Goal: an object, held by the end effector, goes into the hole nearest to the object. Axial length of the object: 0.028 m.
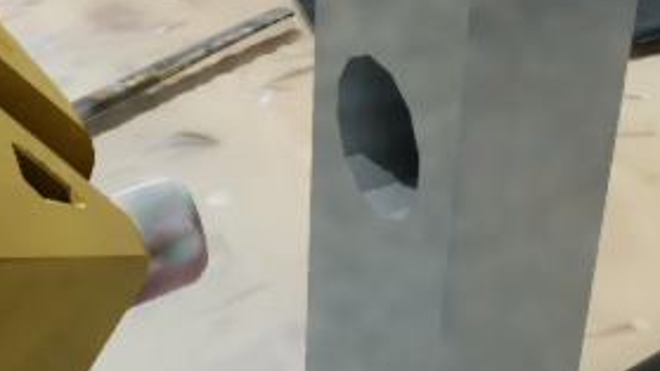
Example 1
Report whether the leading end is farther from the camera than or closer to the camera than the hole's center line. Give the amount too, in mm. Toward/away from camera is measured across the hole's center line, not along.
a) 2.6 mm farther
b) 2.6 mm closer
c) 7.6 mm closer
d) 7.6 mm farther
a
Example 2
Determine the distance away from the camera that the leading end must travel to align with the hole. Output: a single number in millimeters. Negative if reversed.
-2.6
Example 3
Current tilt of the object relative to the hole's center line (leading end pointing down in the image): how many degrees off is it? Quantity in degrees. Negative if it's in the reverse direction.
-3
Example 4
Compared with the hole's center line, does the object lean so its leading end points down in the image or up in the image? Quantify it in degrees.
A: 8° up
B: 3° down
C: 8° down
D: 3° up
D
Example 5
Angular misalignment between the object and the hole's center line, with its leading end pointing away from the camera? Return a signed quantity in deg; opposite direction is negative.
-4
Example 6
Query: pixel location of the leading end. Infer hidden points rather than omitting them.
(193, 224)
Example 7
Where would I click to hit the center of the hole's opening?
(375, 136)
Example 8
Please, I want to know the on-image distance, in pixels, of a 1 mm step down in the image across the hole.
11.9
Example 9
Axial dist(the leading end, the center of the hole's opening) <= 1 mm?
no
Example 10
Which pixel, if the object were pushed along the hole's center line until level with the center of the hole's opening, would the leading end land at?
(370, 171)
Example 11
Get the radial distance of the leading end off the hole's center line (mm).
3.8 mm
